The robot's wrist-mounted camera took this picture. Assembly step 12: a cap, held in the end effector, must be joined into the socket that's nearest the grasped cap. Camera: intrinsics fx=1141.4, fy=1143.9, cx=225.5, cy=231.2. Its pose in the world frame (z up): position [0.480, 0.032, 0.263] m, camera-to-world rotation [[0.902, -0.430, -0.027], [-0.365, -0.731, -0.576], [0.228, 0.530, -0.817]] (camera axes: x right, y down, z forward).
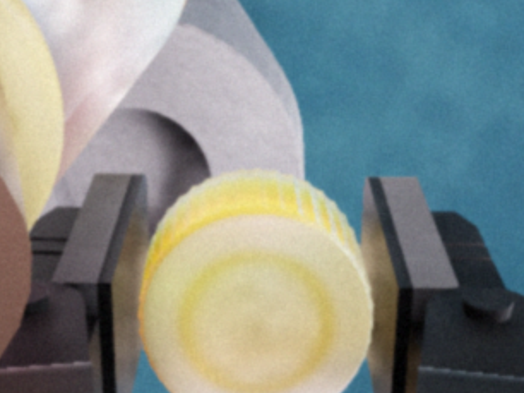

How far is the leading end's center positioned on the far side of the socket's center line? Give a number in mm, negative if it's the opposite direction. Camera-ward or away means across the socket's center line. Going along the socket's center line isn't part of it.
-13.7

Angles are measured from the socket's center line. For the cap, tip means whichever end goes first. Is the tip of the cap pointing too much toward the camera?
No

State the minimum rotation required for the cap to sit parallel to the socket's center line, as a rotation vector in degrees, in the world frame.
[1, -4, 2]

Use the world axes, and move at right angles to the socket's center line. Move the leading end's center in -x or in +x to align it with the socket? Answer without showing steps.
-x

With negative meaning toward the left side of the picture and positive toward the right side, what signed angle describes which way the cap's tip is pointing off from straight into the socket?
-2°

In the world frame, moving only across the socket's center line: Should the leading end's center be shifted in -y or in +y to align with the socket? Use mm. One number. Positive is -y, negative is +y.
-3.0

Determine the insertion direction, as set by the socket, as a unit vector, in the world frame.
[0.17, -0.32, -0.93]

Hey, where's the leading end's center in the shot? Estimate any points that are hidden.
(253, 273)

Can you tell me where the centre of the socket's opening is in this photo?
(132, 186)

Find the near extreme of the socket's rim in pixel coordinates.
(152, 110)

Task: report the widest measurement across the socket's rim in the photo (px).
161 px

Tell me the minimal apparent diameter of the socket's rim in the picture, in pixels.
151 px

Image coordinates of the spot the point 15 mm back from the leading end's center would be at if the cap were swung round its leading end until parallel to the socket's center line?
(249, 315)

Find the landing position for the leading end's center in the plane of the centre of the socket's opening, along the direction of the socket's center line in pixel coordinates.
(265, 154)
